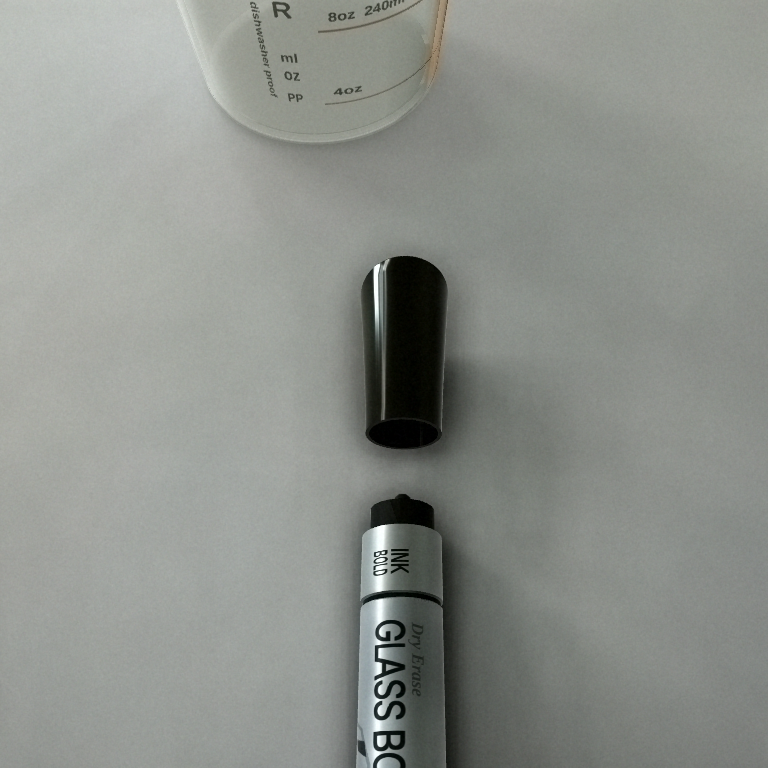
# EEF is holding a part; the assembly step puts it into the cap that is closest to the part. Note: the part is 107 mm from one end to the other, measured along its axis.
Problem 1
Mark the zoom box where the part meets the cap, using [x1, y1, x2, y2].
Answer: [230, 348, 650, 768]
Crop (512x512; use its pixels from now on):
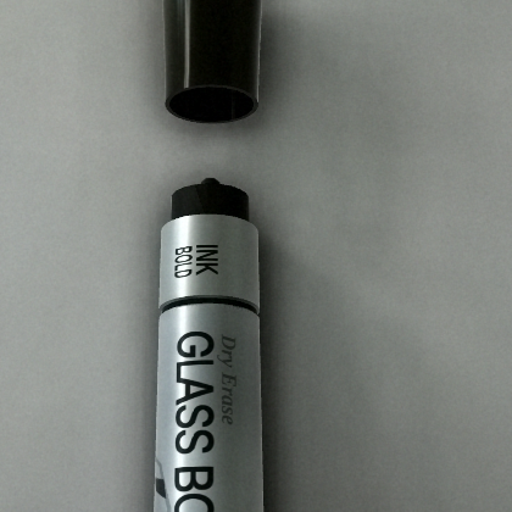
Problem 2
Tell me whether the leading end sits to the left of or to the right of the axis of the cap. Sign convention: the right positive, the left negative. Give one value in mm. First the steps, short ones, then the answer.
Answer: Leading end at (210, 178), cap at (211, 104)
Gap along the axis ≈ 11.6 mm
Pushed straight in, it lands at (210, 116)
Its miss has a component of 1.1 px to the left
Scale that way ≈ 5.72 px/mm
Offset = 1.1 / 5.72 = 0.2 mm
Answer: -0.2
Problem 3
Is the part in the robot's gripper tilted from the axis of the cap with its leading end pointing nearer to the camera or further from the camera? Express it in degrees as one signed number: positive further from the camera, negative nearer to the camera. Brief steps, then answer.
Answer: Leading end at (210, 178)
30 mm back along its center line: (209, 355)
If it were straight, that would be at (209, 357)
The difference has a component of 2.2 px nearer to the camera
At about 1.24 px/mm, that's 2.2 / 1.24 = 1.8 mm
Its tail end leans asin(1.8 / 30) = 3° that way, so its leading end points further from the camera
Answer: 3
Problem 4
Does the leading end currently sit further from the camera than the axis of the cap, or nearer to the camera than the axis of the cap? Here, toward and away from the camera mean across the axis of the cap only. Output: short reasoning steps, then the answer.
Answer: Leading end at (210, 178), cap at (211, 104)
Gap along the axis ≈ 11.6 mm
Pushed straight in, it lands at (210, 116)
Its miss has a component of 11.1 px further from the camera
Scale that way ≈ 2.33 px/mm
Offset = 11.1 / 2.33 = 4.8 mm
Answer: Further
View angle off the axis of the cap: 66°
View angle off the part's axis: 66°
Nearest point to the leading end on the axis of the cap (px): (211, 168)
